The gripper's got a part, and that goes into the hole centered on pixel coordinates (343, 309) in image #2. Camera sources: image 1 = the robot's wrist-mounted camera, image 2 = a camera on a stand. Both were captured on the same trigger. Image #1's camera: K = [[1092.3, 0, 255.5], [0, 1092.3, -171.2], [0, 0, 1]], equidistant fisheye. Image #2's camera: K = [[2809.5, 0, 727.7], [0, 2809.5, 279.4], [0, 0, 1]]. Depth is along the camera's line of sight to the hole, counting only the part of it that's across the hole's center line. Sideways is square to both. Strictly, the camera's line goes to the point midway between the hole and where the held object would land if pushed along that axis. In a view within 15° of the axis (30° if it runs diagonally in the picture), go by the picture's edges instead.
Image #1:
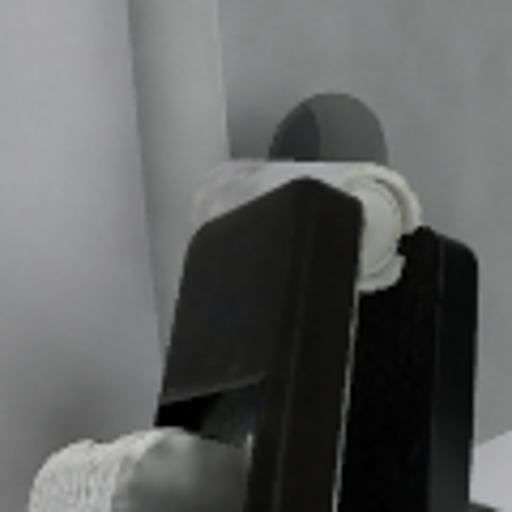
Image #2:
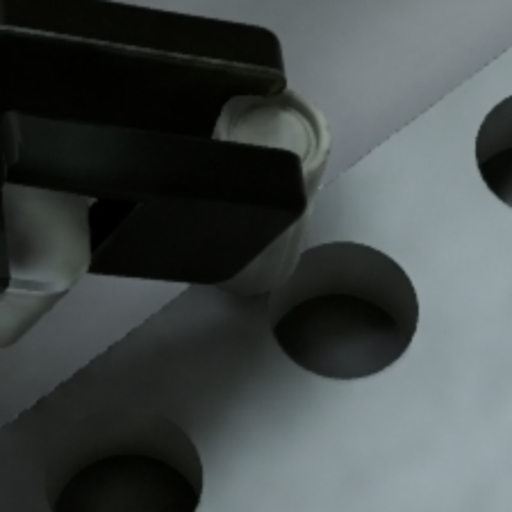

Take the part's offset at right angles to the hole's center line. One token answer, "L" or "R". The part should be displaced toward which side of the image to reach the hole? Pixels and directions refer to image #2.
R

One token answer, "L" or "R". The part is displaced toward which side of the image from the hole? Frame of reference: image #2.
L

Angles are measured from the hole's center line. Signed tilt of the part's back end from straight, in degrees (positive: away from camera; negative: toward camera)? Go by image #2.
+4°

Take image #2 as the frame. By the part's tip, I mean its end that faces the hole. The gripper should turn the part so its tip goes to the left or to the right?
So the tip goes to the right.

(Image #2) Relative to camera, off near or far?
Far

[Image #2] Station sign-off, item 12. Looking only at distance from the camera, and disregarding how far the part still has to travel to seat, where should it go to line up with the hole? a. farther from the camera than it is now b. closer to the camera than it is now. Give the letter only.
b
